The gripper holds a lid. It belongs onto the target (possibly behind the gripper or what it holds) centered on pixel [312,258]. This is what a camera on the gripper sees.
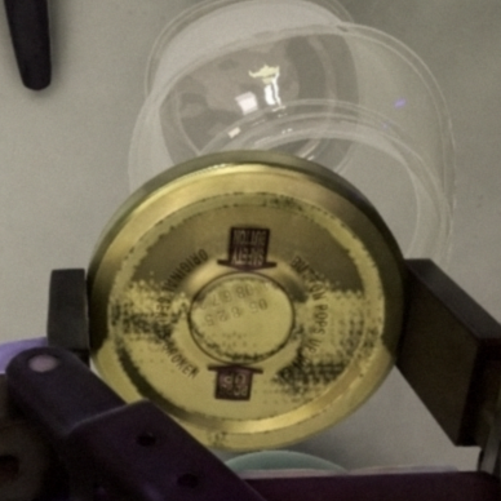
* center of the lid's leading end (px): x=239, y=301
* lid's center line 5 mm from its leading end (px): x=241, y=311
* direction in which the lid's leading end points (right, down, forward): [0.10, -0.43, 0.90]
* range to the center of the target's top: 17.4 cm
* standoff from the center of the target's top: 7 mm
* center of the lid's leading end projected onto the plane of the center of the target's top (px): x=237, y=287

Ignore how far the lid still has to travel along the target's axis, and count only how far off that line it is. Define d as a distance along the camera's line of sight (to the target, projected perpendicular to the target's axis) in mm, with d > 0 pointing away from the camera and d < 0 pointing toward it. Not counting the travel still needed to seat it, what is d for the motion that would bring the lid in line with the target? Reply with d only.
-3

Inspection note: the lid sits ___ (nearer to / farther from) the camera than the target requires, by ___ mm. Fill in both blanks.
Farther from, 3 mm

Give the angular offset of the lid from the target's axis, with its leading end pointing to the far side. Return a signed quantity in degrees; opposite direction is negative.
+1

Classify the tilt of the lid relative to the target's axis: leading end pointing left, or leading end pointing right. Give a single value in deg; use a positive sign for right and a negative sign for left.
-1

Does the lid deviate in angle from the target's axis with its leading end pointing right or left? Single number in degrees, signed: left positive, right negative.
+1
